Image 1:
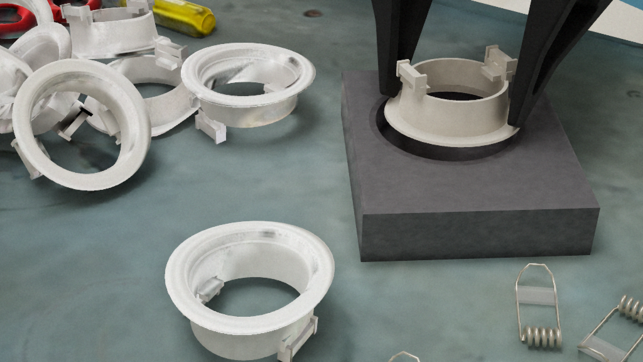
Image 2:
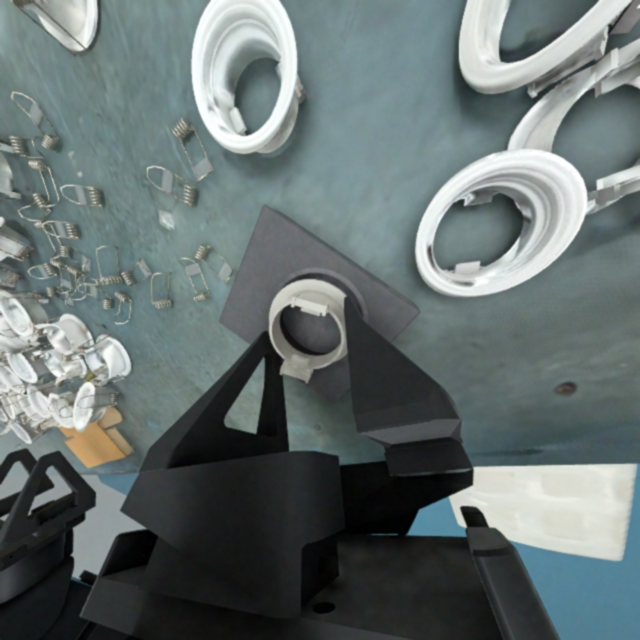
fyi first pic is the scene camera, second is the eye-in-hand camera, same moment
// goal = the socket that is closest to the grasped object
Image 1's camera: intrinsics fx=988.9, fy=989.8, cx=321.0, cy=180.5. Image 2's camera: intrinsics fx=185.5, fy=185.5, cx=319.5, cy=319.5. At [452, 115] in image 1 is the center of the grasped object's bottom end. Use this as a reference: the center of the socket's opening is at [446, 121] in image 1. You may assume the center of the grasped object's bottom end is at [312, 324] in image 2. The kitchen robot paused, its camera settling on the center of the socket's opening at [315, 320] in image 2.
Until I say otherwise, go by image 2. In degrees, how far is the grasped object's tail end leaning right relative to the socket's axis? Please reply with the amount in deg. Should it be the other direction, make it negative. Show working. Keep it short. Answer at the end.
Leading end at [312, 324]
20 mm back along its center line: [304, 338]
If it were straight, that would be at [302, 336]
The difference has a component of 2.2 px right
At about 1.63 px/mm, that's 2.2 / 1.63 = 1.3 mm
Its tail end leans asin(1.3 / 20) = 4° that way, so its leading end points left
Final answer: 4
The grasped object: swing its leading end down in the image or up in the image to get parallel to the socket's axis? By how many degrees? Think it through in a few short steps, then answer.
Leading end at [312, 324]
20 mm back along its center line: [304, 338]
If it were straight, that would be at [302, 336]
The difference has a component of 1.5 px down in the image
At about 1.58 px/mm, that's 1.5 / 1.58 = 0.9 mm
Its tail end leans asin(0.9 / 20) = 3° that way, so its leading end points up in the image
Final answer: 3° down
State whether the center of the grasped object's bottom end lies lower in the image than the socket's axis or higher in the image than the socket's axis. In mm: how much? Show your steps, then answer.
Leading end at [312, 324], socket at [315, 320]
Gap along the axis ≈ 2.9 mm
Pushed straight in, it lands at [313, 323]
Its miss has a component of 3.2 px down in the image
Scale that way ≈ 1.37 px/mm
Offset = 3.2 / 1.37 = 2.3 mm
Final answer: 2.3 mm lower
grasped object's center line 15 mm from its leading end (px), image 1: [455, 85]
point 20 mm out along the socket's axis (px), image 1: [450, 82]
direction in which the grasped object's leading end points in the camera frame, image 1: [-0.01, 0.86, 0.52]
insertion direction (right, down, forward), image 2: [0.27, -0.31, 0.91]
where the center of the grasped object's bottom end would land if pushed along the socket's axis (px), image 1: [452, 120]
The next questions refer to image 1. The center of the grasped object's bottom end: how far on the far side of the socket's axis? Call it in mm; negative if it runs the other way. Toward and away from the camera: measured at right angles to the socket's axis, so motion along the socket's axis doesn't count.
0.6
